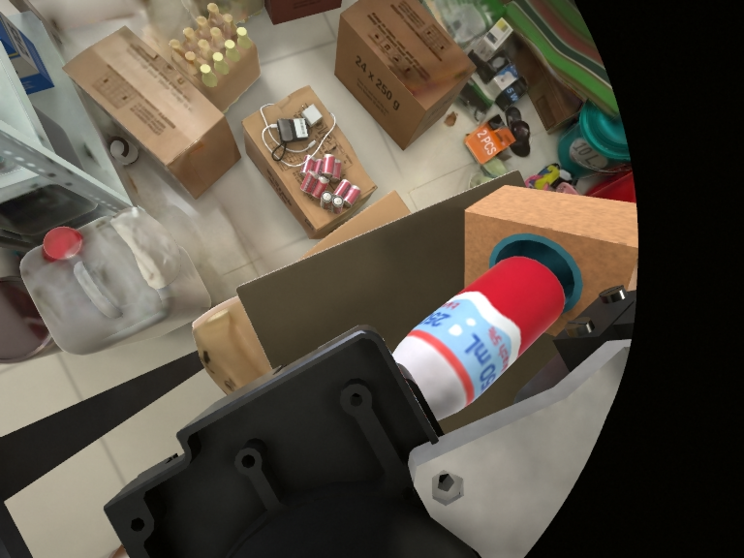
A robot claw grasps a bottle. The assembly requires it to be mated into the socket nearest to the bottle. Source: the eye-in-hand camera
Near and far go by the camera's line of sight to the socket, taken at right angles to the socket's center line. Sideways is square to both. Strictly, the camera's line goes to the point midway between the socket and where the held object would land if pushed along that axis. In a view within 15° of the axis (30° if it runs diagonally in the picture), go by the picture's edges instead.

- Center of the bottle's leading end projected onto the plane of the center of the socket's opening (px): [531, 285]
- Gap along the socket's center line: 2 mm

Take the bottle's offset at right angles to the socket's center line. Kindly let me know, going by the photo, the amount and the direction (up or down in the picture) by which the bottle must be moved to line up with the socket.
Up, 4 mm

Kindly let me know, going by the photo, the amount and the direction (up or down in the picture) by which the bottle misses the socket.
Down, 4 mm
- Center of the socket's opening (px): [531, 276]
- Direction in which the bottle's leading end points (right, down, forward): [0.76, -0.49, 0.42]
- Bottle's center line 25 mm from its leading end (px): [504, 309]

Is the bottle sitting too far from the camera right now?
Yes

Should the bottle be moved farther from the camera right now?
No

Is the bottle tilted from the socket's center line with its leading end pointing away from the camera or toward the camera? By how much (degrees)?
Toward, 6°

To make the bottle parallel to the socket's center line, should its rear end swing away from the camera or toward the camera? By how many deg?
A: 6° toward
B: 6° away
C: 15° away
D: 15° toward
A
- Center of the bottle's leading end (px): [529, 287]
